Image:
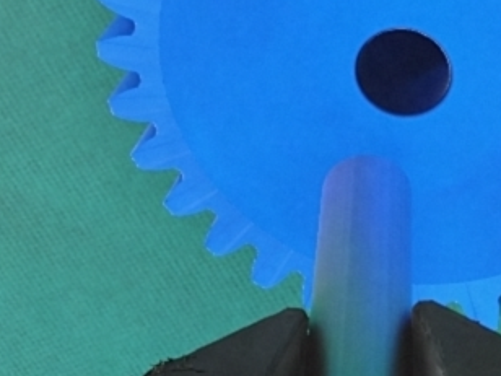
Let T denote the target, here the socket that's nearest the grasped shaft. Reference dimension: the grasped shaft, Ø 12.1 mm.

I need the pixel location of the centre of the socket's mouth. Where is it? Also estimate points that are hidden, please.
(403,73)

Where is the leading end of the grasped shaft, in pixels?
(367,191)

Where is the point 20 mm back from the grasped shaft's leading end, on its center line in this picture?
(363,277)

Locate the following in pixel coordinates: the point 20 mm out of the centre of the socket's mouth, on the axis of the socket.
(380,137)

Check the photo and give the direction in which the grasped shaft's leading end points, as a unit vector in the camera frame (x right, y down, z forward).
[0.08, -0.56, 0.82]

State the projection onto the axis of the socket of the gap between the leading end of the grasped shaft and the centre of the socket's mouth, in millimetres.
30

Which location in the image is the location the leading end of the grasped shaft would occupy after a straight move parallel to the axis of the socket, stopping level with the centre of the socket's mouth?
(401,92)

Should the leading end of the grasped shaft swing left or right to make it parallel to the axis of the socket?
Right

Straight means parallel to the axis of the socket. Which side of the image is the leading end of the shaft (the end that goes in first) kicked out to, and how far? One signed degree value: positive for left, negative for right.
9°

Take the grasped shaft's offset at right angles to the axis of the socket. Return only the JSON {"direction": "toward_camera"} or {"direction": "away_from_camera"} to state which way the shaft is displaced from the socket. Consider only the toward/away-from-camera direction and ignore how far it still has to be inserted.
{"direction": "away_from_camera"}

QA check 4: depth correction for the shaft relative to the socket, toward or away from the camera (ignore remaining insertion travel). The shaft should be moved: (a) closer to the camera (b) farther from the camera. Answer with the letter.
a

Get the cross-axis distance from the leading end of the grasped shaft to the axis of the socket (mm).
3
